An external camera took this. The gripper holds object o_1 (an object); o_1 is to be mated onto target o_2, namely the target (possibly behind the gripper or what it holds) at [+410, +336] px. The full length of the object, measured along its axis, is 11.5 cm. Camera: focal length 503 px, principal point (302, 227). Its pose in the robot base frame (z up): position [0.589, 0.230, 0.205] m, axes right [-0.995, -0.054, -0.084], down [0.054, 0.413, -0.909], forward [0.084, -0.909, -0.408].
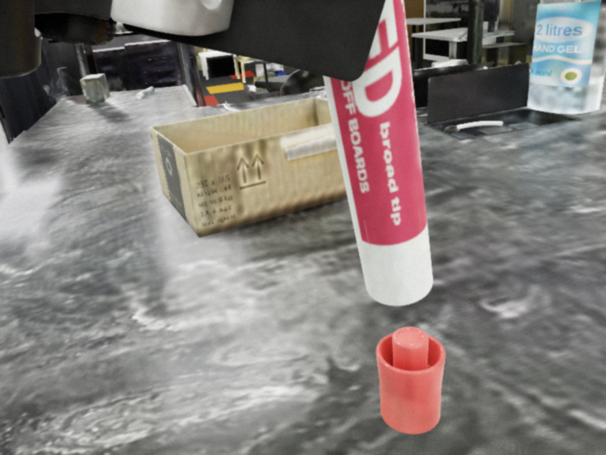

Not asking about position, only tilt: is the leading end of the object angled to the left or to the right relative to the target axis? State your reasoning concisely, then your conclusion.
Leading end at (399, 284)
50 mm back along its center line: (370, 98)
If it were straight, that would be at (397, 84)
The difference has a component of 25.7 px to the left
At about 4.84 px/mm, that's 25.7 / 4.84 = 5.3 mm
Its top leans asin(5.3 / 50) = 6° that way, so its leading end points to the right
Answer: Right
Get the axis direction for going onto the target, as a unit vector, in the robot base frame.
[0.00, 0.00, -1.00]
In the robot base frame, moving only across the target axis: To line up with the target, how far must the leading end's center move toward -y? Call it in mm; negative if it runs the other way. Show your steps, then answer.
Move to the right ≈ 2.8 mm, along [-0.99, 0.13, 0.00]
Move away from the viewer ≈ 1.1 mm, along [-0.13, -0.99, 0.00]
y: 2.8 × 0.13 + 1.1 × -0.99 = -0.7 mm
Answer: 0.7
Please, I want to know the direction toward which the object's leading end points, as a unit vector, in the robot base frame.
[-0.13, -0.17, -0.98]
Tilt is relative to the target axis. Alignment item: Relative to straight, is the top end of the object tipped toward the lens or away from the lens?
The top end is tipped 10° toward the lens.
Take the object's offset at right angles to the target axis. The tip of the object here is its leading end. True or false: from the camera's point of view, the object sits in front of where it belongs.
True
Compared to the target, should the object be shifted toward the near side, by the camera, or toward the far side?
Toward the far side, 1.1 mm.
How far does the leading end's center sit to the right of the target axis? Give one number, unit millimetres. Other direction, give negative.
-2.8
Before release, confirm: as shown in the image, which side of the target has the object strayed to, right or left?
Left
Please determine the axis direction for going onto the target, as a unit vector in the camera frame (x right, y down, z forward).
[0.08, 0.91, 0.41]
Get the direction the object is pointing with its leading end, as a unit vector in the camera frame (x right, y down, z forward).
[0.22, 0.81, 0.54]
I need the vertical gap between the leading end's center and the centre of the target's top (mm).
16.9
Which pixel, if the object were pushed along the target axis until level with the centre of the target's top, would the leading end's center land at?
(399, 338)
